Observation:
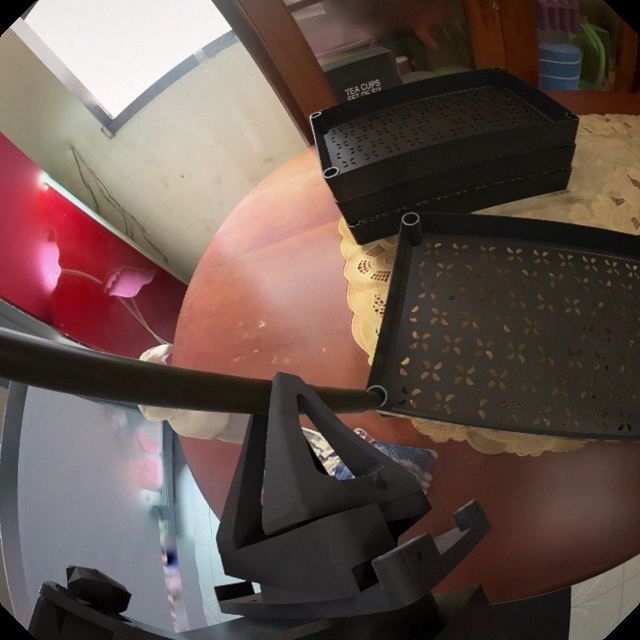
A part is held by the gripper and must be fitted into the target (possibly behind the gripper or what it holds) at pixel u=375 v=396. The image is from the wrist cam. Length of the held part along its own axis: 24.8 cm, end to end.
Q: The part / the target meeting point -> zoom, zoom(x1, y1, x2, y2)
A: zoom(320, 360, 420, 460)
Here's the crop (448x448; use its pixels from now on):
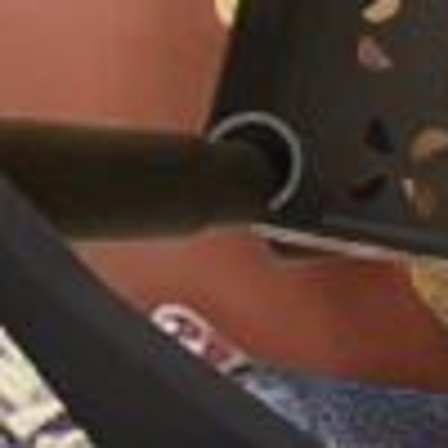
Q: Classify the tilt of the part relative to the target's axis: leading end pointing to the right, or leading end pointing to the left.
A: Right
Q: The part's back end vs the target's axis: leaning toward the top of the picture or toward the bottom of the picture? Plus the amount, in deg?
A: Down, 6.6°
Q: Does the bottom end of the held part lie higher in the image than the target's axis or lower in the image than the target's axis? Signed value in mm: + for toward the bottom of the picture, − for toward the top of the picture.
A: 5
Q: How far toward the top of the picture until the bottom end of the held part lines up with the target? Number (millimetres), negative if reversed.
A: 5
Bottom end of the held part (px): [239, 185]
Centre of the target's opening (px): [249, 164]
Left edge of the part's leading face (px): [204, 190]
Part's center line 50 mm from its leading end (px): [20, 180]
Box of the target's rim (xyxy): [208, 122, 291, 207]
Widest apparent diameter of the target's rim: 86 px
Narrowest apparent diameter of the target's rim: 81 px
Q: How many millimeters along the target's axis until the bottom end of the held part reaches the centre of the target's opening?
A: Can't tell exactly from this far: probably 0 to 14 mm. A closer look would help.
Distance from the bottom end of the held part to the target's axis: 5 mm
